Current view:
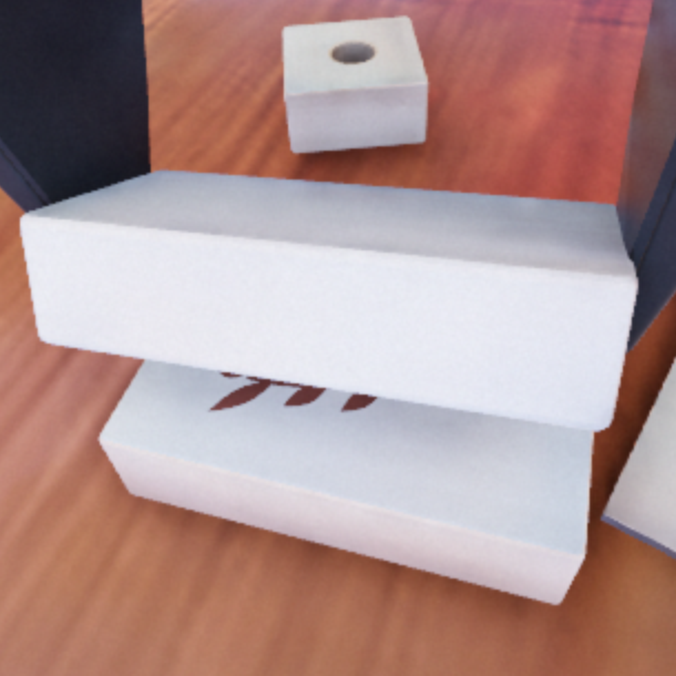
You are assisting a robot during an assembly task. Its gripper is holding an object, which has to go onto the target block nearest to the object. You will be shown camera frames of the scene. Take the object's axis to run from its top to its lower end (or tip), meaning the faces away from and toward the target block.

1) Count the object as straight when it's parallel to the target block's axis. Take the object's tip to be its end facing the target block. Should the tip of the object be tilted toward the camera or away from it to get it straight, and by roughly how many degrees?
Away from the camera, 25.7°
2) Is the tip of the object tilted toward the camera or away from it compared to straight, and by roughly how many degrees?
Toward the camera, 25.7°
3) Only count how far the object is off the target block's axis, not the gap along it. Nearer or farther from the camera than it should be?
farther
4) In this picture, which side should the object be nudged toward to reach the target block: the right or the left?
It should be nudged toward the right.
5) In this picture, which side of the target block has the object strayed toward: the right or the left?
It has strayed toward the left.
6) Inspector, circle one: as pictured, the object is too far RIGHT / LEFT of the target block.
Left
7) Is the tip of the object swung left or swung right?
It's swung left.
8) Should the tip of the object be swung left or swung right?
It should be swung right.
